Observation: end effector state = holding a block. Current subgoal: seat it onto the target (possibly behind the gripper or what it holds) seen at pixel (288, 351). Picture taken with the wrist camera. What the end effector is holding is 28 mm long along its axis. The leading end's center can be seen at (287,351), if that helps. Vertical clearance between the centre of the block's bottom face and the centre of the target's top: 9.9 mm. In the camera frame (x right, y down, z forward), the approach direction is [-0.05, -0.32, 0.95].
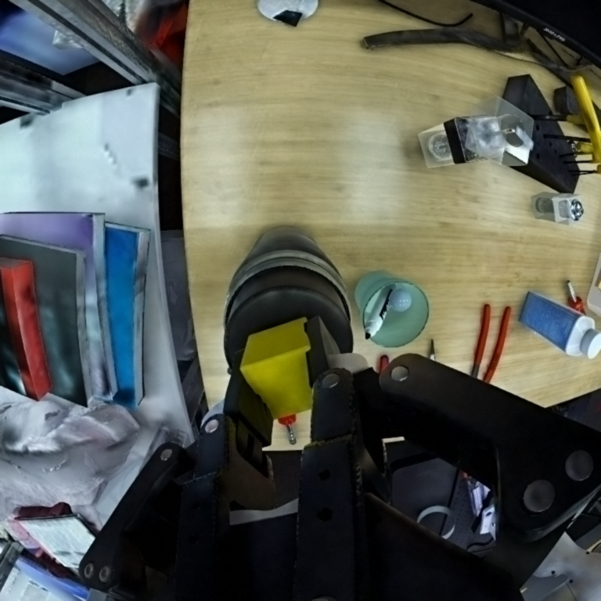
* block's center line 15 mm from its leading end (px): (288,368)
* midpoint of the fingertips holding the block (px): (287,354)
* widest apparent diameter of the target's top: 128 px
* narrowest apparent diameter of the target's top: 112 px
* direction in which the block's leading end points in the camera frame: [-0.05, -0.32, 0.95]
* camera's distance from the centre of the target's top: 14.8 cm
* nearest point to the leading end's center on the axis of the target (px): (289,361)
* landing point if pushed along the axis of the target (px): (287,341)

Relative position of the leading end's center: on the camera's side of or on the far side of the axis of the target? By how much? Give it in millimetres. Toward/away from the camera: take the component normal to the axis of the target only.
camera's side, 5.3 mm

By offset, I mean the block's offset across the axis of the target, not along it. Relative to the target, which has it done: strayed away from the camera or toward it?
toward

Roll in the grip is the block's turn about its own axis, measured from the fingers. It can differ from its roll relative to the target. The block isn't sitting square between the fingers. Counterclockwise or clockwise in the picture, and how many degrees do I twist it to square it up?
Counterclockwise, 6°

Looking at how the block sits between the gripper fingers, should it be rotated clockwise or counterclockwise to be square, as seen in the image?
Counterclockwise

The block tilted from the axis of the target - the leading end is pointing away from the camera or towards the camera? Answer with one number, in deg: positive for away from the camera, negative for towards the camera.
0

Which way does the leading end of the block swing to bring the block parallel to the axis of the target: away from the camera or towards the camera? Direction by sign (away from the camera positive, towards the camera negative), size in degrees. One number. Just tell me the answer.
0
